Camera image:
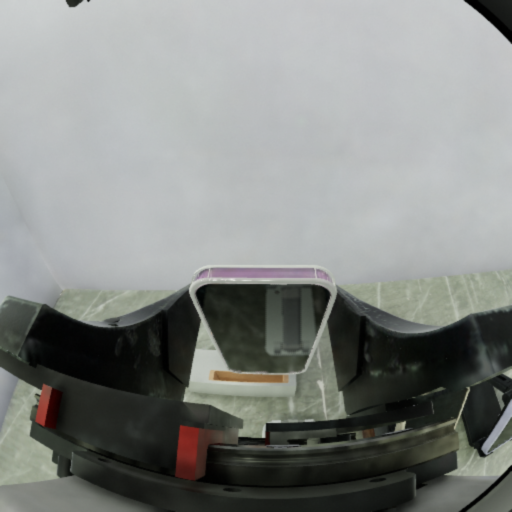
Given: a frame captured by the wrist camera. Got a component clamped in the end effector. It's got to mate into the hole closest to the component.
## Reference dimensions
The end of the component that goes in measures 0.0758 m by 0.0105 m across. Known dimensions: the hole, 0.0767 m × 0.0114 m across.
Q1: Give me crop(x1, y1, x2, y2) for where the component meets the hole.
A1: crop(170, 190, 430, 450)
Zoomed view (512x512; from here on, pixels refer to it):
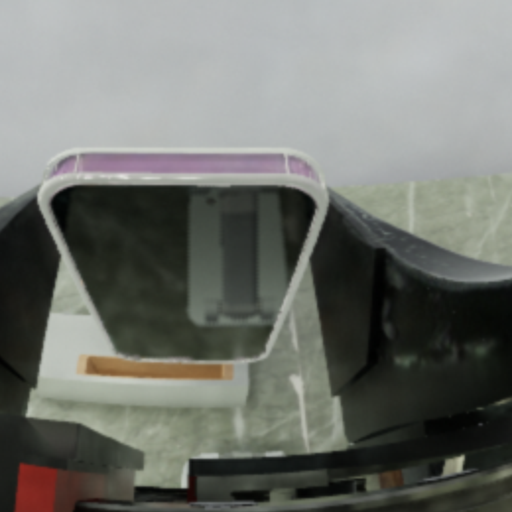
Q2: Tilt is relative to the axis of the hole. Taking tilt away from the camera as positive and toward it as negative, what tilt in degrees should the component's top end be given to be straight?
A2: +6°
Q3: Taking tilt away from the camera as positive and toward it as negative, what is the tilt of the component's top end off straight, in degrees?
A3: -6°
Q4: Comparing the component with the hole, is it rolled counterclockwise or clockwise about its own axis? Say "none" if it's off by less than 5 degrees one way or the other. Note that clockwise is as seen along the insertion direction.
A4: none
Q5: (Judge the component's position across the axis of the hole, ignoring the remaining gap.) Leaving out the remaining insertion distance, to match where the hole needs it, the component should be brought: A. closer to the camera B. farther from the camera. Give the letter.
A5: B
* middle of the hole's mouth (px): [153, 368]
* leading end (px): [189, 354]
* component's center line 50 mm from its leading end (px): [188, 319]
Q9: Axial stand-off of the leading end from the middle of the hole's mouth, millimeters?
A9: Hard to tell at this size: about 14 to 44 mm. A closer look would settle it.
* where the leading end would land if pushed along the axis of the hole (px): [192, 373]
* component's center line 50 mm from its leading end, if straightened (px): [184, 308]
